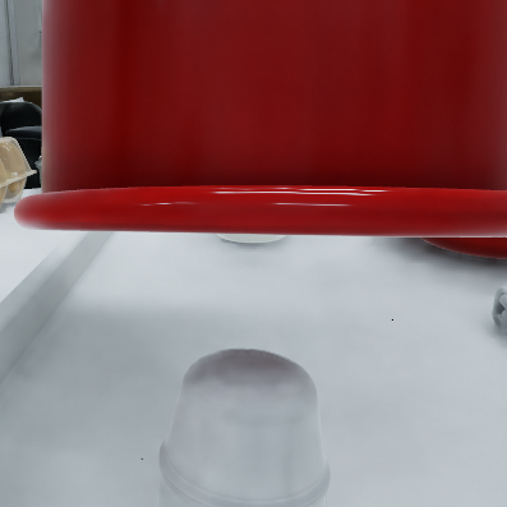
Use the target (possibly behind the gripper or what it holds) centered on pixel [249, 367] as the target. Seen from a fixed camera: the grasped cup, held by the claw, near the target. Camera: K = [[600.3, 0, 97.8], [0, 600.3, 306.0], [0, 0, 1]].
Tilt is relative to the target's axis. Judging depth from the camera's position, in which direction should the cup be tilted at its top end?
Toward the camera's position
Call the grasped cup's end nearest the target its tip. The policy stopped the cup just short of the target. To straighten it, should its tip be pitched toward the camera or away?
Its tip should be pitched away from the camera.
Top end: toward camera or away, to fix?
toward
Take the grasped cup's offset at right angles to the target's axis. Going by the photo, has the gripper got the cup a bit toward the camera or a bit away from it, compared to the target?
A bit toward the camera, 3 mm.
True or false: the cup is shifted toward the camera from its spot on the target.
True
